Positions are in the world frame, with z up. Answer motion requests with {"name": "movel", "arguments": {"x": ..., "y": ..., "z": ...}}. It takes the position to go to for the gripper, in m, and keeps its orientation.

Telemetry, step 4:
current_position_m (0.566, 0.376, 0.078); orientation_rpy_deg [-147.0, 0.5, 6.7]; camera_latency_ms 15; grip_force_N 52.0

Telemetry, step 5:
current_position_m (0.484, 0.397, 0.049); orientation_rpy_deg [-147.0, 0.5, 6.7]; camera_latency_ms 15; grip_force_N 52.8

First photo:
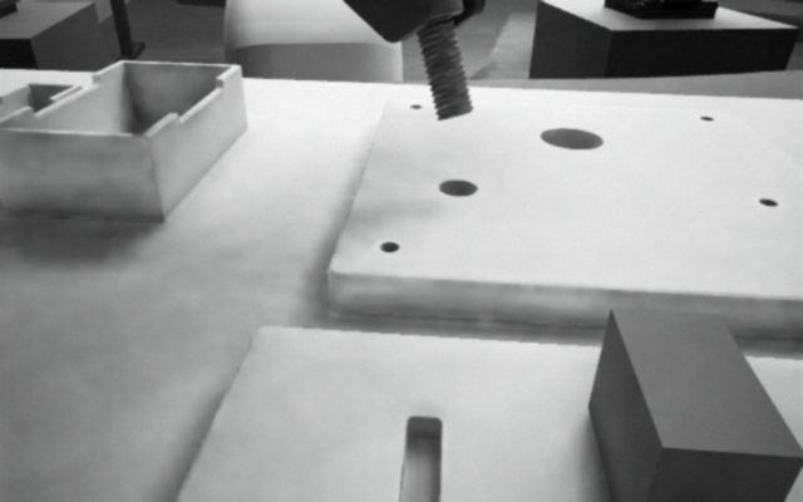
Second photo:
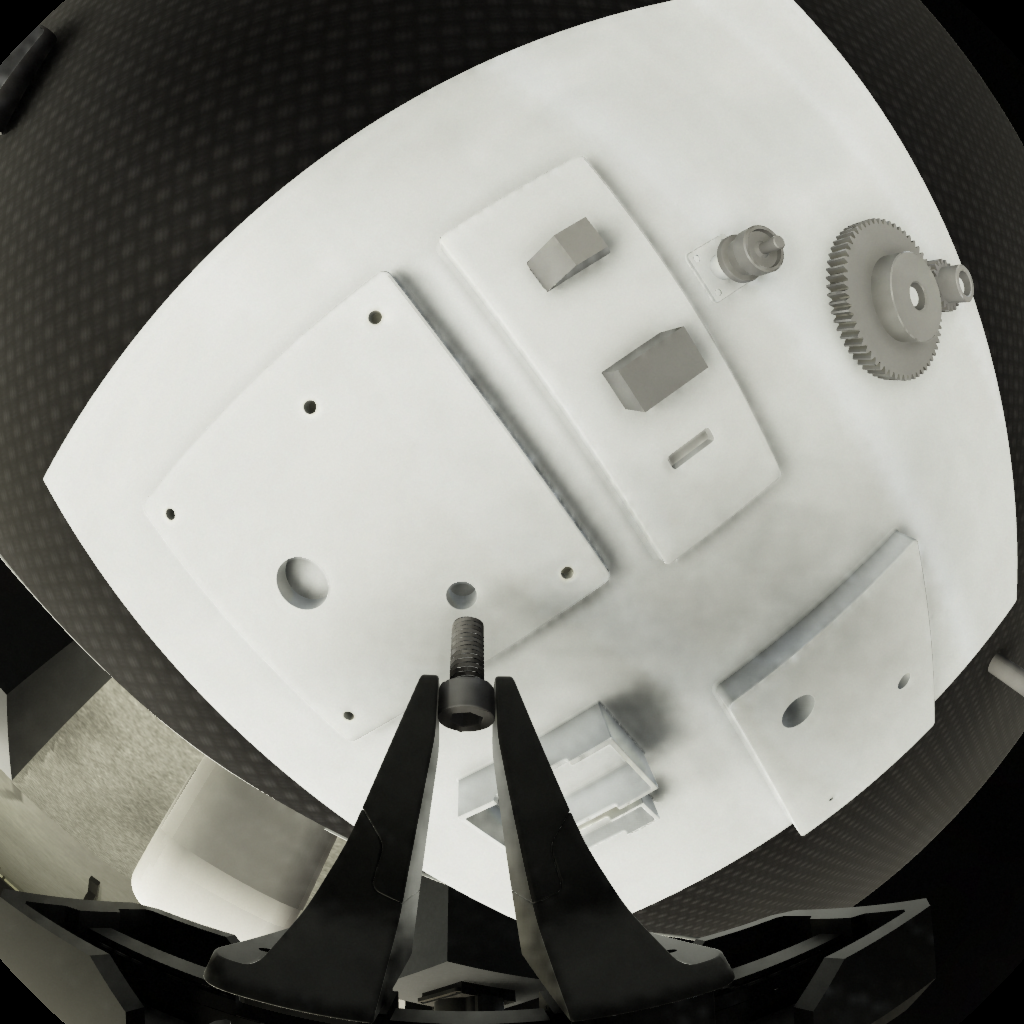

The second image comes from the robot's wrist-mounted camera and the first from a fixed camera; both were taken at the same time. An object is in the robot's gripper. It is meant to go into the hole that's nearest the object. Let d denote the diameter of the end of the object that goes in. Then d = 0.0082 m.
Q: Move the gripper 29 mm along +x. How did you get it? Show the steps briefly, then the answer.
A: Now at (0.484, 0.397, 0.049)
Move by (0.029, 0.000, 0.000)
x: 0.484 + 0.029 = 0.513
y: 0.397 + 0.000 = 0.397
z: 0.049 + 0.000 = 0.049
So: {"name": "movel", "arguments": {"x": 0.513, "y": 0.397, "z": 0.049}}
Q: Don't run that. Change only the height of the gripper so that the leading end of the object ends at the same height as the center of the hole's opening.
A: {"name": "movel", "arguments": {"x": 0.484, "y": 0.397, "z": 0.032}}
